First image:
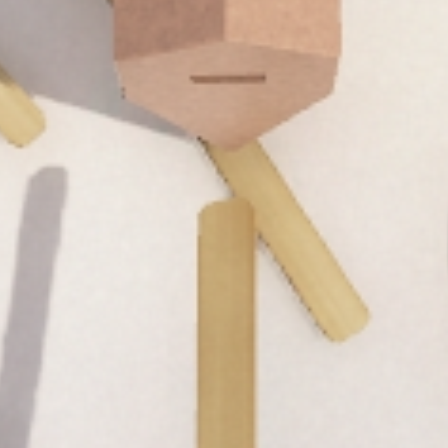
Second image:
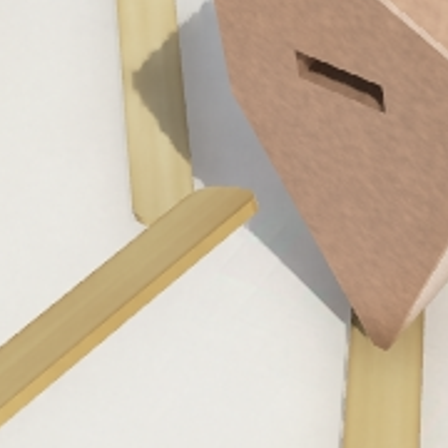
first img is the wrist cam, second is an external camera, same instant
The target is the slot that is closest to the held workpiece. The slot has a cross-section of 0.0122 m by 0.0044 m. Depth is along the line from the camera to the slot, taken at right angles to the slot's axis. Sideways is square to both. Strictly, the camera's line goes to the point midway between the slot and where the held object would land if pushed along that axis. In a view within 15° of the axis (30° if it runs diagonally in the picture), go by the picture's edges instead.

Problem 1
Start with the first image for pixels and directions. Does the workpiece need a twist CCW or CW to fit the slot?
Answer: It needs a 20° twist CW.

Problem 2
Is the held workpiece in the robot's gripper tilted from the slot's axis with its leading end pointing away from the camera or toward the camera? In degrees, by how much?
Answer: away, 10°

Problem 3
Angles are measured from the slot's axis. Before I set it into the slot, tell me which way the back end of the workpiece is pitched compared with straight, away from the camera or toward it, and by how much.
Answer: Toward the camera by 10°
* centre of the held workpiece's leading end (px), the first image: [227, 200]
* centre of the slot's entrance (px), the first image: [227, 78]
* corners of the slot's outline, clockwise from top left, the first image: [189, 75], [265, 74], [265, 81], [190, 83]
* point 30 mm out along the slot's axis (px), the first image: [228, 262]
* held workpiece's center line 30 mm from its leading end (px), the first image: [226, 380]
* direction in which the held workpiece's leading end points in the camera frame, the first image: [0.02, -0.97, 0.26]
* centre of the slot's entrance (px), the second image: [340, 81]
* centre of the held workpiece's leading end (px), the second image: [234, 193]
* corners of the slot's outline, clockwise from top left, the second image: [294, 49], [382, 86], [385, 113], [299, 77]
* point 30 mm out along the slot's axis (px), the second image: [180, 253]
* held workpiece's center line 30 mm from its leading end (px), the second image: [54, 341]
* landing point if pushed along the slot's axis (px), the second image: [338, 80]
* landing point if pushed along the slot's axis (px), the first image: [226, 78]

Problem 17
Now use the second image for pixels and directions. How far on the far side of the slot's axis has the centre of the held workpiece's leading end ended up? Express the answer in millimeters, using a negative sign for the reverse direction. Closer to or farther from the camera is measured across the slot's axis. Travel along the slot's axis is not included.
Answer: 0.1
